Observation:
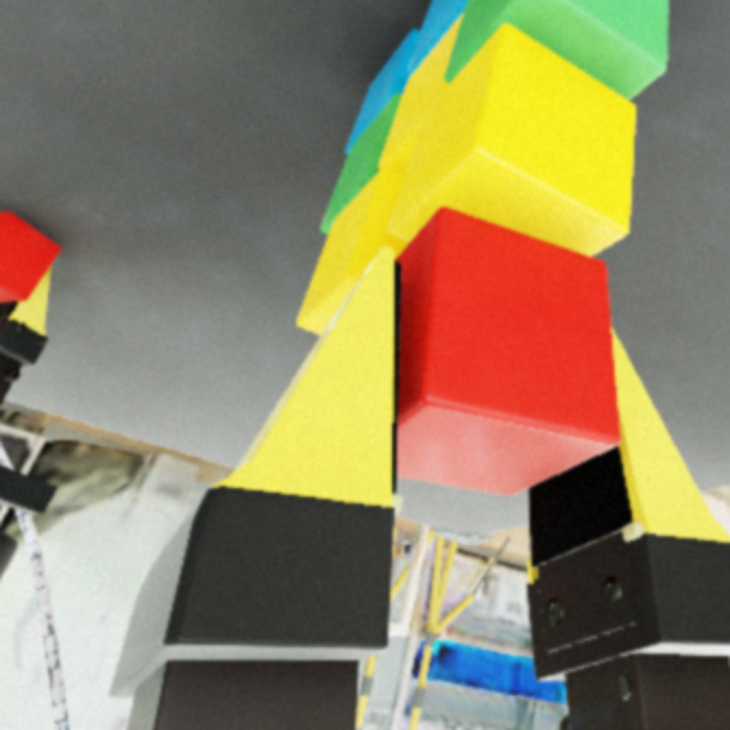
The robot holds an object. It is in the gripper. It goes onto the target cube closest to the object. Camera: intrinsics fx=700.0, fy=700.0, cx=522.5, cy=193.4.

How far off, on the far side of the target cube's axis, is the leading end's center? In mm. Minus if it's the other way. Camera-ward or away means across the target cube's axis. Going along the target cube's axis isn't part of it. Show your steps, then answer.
Leading end at (482, 276), target cube at (503, 234)
Gap along the axis ≈ 5.5 mm
Pushed straight on, it lands at (488, 248)
Its miss has a component of 16.9 px away from the camera
Scale that way ≈ 3.25 px/mm
Offset = 16.9 / 3.25 = 5.2 mm
Final answer: +5.2
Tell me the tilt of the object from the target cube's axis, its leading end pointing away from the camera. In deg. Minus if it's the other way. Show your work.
Leading end at (482, 276)
20 mm back along its center line: (477, 390)
If it were straight, that would be at (459, 389)
The difference has a component of 1.2 px toward the camera
At about 2.53 px/mm, that's 1.2 / 2.53 = 0.5 mm
Its tail end leans asin(0.5 / 20) = 1° that way, so its leading end points away from the camera
Final answer: +1
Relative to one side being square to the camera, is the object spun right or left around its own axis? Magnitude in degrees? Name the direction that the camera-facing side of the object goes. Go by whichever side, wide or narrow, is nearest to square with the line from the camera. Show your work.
Across its leading end, its midline runs from (399, 250) to (557, 299)
Square to the camera, that would run from (392, 272) to (571, 279)
So it's rolled about 27° right
Final answer: 27 deg right
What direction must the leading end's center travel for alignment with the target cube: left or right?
right
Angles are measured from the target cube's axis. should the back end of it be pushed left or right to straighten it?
left
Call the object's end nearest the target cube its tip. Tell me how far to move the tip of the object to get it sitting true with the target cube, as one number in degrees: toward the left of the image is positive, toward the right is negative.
-8°
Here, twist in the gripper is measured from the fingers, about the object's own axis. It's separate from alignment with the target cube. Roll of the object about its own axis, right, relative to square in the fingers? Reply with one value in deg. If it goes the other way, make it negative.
-2
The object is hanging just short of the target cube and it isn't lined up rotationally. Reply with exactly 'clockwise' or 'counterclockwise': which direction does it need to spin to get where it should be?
clockwise
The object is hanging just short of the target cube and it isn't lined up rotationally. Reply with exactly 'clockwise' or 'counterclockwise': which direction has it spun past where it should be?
counterclockwise
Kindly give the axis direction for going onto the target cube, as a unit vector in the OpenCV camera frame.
[0.14, -0.78, 0.61]
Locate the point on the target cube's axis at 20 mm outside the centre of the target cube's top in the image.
(482, 344)
